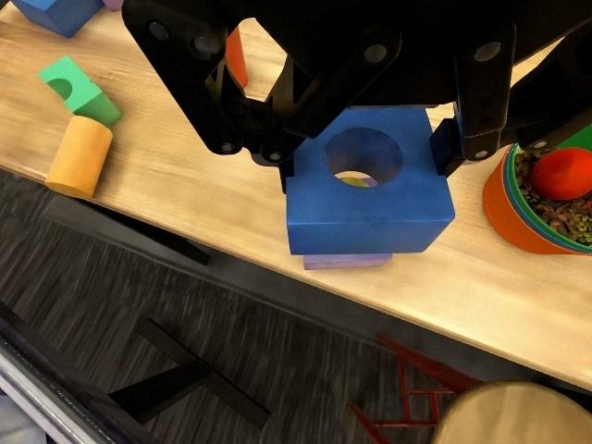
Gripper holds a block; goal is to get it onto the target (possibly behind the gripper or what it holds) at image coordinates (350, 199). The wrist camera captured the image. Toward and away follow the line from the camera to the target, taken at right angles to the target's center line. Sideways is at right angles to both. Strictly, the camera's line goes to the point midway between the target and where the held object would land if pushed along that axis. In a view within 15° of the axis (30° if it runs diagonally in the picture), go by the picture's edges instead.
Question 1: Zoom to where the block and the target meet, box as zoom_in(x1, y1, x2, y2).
zoom_in(260, 110, 440, 290)
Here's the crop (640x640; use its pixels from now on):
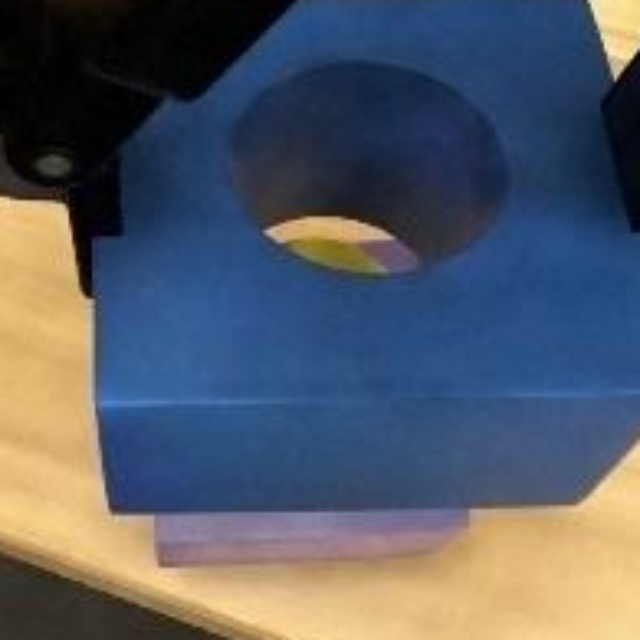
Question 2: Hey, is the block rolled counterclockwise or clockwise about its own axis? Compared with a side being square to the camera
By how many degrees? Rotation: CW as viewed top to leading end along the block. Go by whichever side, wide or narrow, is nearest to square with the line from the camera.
18° counterclockwise
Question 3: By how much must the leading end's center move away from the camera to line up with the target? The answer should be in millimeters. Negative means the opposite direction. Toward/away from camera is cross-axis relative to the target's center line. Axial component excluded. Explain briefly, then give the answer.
Leading end at (326,306), target at (320,316)
Gap along the axis ≈ 39.1 mm
Pushed straight on, it lands at (297,380)
Its miss has a component of 68.0 px towards the camera
Scale that way ≈ 4.38 px/mm
Offset = 68.0 / 4.38 = 15.5 mm
Answer: 15.5
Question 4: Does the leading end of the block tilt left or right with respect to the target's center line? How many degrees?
4° right
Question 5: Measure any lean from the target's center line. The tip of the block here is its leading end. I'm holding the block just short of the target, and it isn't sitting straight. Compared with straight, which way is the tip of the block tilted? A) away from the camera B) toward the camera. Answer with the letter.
B
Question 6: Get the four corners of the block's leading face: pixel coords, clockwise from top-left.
(108,142), (508,131), (596,508), (107,516)
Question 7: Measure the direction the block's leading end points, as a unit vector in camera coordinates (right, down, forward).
[0.03, 0.46, 0.89]
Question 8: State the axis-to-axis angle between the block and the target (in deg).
9
